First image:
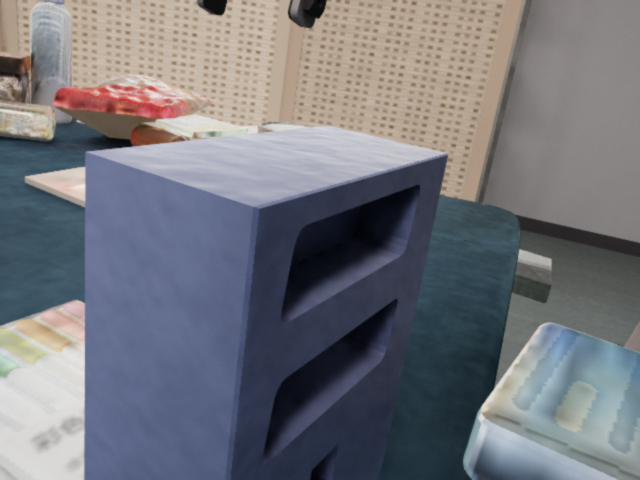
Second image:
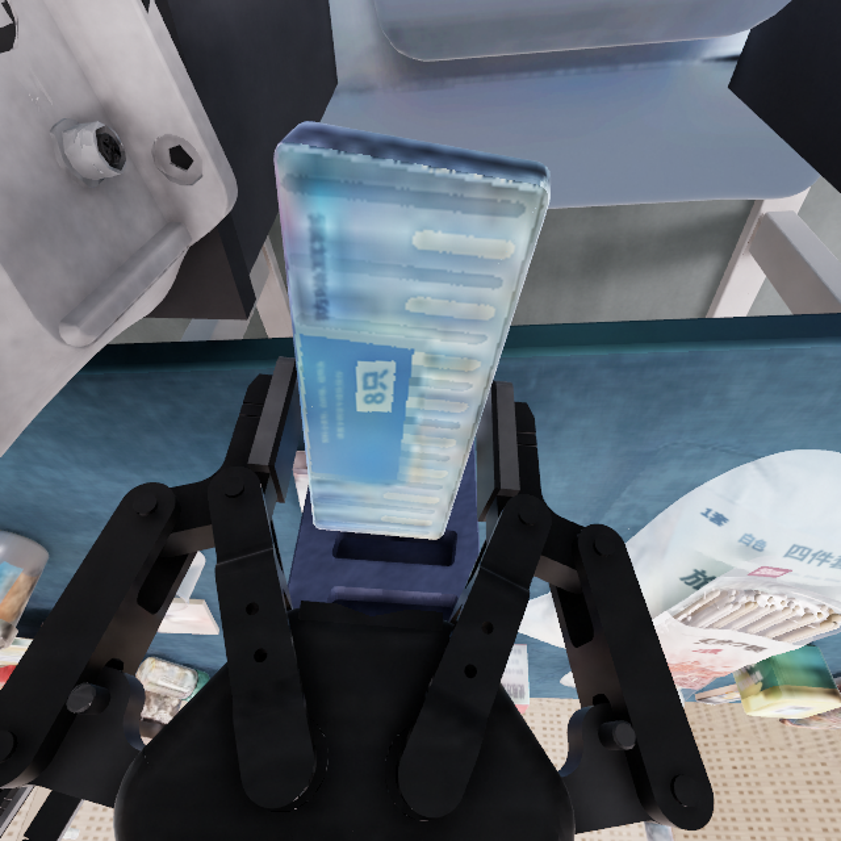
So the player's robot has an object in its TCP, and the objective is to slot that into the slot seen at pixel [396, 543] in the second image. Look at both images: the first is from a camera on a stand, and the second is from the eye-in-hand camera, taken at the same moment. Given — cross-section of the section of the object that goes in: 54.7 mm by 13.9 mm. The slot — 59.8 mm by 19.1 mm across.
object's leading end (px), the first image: [503, 384]
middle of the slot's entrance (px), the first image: [340, 369]
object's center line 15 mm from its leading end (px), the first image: [575, 413]
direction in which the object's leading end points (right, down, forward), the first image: [-0.84, -0.29, 0.47]
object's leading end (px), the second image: [382, 522]
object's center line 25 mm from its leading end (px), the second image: [386, 489]
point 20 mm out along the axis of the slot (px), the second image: [399, 523]
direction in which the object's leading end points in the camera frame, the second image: [-0.11, 0.65, 0.75]
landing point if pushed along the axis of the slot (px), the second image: [379, 559]
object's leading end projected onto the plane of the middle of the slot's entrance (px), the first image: [361, 326]

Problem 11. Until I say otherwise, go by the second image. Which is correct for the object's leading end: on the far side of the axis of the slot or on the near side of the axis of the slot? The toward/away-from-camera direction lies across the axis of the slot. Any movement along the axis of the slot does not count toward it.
near side

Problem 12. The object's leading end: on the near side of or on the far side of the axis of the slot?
near side

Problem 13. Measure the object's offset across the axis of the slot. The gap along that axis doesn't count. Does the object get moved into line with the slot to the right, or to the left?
right

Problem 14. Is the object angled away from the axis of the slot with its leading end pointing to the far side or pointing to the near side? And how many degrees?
0°

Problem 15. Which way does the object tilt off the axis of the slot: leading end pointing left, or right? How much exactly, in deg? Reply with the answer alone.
1° left
